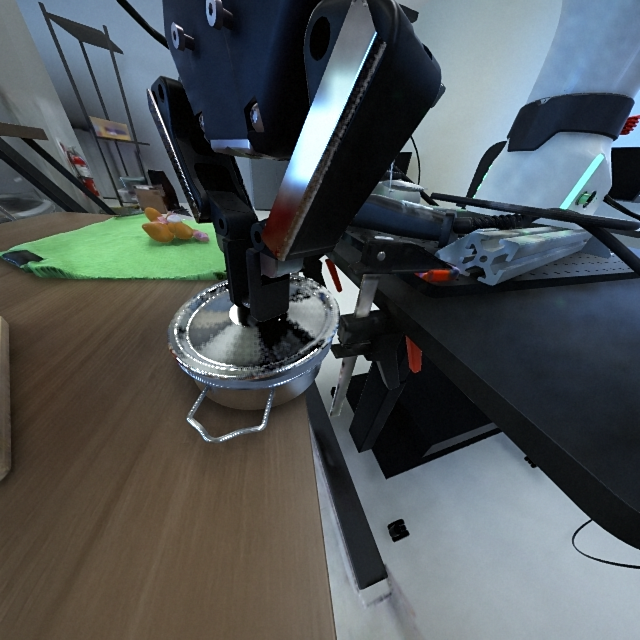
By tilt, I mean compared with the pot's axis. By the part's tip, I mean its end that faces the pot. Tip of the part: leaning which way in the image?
Right
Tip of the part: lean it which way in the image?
Left
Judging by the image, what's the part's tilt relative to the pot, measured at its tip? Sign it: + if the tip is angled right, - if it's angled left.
6°
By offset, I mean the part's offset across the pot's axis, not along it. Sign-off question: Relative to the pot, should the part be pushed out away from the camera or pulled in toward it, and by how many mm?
Out away from the camera, 4 mm
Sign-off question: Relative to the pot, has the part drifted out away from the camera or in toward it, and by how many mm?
In toward the camera, 4 mm
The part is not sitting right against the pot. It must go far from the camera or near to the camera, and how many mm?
Far from the camera, by 4 mm.
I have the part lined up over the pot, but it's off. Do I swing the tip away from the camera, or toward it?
Toward the camera.
